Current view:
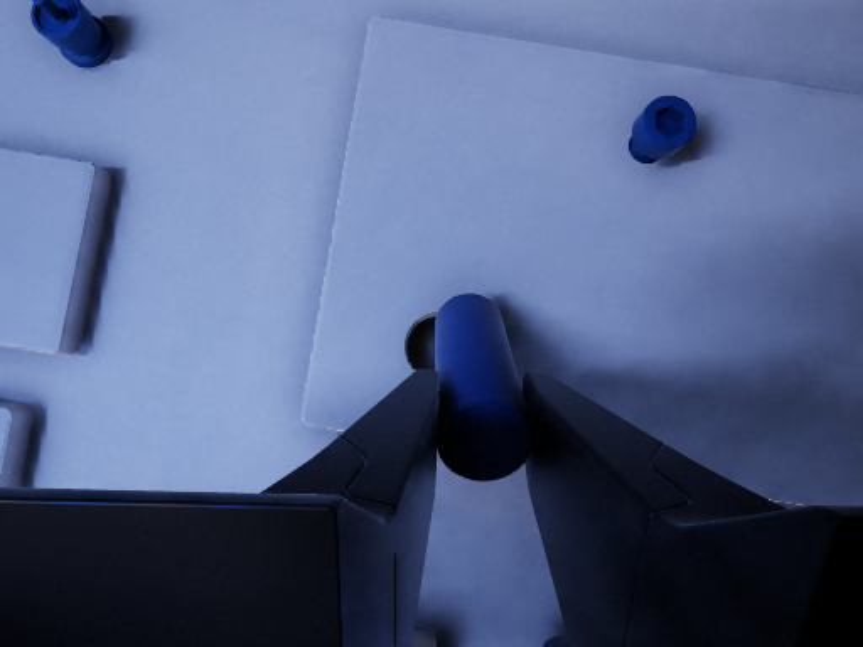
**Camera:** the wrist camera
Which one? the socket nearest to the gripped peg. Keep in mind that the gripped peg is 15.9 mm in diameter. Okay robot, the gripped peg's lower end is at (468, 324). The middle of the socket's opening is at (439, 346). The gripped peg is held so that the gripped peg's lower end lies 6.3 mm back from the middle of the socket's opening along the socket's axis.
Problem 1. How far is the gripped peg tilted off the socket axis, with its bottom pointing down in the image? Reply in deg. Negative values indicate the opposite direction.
-27
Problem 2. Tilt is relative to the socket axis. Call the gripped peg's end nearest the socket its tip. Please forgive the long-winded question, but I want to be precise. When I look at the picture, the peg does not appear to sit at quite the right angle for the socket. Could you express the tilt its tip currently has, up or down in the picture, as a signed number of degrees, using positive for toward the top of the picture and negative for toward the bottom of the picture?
+27°
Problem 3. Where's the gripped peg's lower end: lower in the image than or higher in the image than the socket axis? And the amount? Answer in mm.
Higher, 5.1 mm
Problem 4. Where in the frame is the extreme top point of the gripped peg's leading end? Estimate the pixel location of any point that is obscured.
(469, 292)
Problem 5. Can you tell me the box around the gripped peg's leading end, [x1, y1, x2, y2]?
[435, 292, 501, 353]
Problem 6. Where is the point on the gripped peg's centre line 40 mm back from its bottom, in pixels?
(480, 414)
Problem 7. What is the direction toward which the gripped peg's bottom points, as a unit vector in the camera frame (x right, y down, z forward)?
[0.00, -0.40, 0.92]
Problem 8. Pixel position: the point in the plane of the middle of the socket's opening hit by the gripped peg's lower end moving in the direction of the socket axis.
(466, 325)
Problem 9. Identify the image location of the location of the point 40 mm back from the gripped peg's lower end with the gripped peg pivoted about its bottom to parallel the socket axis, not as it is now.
(485, 309)
